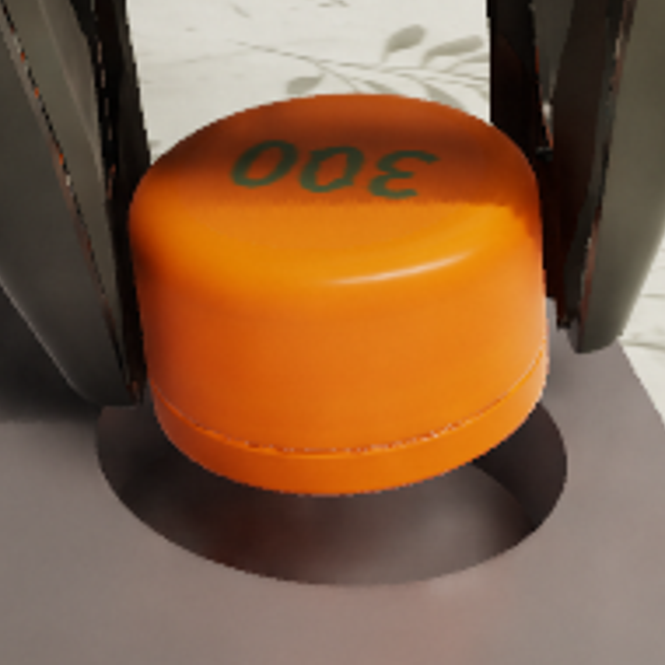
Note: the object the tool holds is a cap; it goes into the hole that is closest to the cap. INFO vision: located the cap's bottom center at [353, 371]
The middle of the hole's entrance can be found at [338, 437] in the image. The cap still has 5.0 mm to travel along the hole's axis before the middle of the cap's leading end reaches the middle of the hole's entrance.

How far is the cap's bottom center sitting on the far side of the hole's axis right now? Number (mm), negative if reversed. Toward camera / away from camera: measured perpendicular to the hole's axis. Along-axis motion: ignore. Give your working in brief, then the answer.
Bottom at [353, 371], hole at [338, 437]
Gap along the axis ≈ 5.0 mm
Pushed straight in, it lands at [347, 424]
Its miss has a component of 13.6 px away from the camera
Scale that way ≈ 7.14 px/mm
Offset = 13.6 / 7.14 = 1.9 mm
=> +1.9

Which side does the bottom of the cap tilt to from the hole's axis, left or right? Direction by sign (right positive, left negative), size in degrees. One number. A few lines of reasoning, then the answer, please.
Bottom at [353, 371]
10 mm back along its center line: [342, 262]
If it were straight, that would be at [365, 258]
The difference has a component of 22.5 px left
At about 13.49 px/mm, that's 22.5 / 13.49 = 1.7 mm
Its top leans asin(1.7 / 10) = 10° that way, so its bottom points right
=> +10

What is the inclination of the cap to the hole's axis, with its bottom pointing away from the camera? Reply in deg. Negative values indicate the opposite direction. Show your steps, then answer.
If it were straight, the cap would be seen about 58° from end-on
It's seen about 55° from end-on
Its top leans 58 - 55 = 3° towards the camera, so its bottom points away from the camera
=> +3

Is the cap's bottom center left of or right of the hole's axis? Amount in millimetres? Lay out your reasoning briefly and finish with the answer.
Bottom at [353, 371], hole at [338, 437]
Gap along the axis ≈ 5.0 mm
Pushed straight in, it lands at [347, 424]
Its miss has a component of 7.5 px right
Scale that way ≈ 12.86 px/mm
Offset = 7.5 / 12.86 = 0.6 mm
=> right, 0.6 mm
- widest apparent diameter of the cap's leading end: 394 px
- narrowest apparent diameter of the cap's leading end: 227 px
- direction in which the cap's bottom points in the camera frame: [0.00, 0.85, 0.52]
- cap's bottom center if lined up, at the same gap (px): [343, 383]
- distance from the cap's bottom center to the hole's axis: 2.0 mm
